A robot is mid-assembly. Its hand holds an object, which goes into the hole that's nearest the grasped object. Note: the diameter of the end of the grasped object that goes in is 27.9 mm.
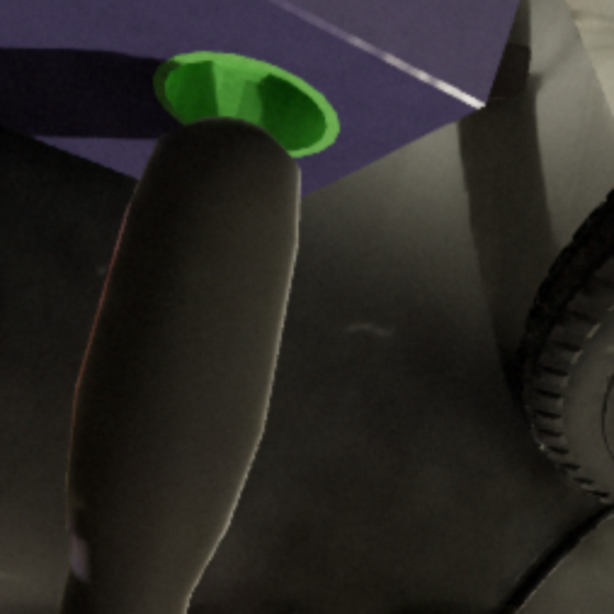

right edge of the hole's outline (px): [323, 136]
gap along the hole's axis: 5 mm
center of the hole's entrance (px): [244, 111]
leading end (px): [236, 135]
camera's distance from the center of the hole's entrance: 11.7 cm
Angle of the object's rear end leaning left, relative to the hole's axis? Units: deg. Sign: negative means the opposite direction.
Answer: -1
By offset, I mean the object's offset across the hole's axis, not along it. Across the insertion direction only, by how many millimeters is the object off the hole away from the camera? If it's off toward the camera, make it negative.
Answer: -2 mm
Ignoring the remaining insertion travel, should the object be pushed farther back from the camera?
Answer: Yes.
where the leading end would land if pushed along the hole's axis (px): [245, 105]
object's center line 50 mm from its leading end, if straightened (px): [155, 417]
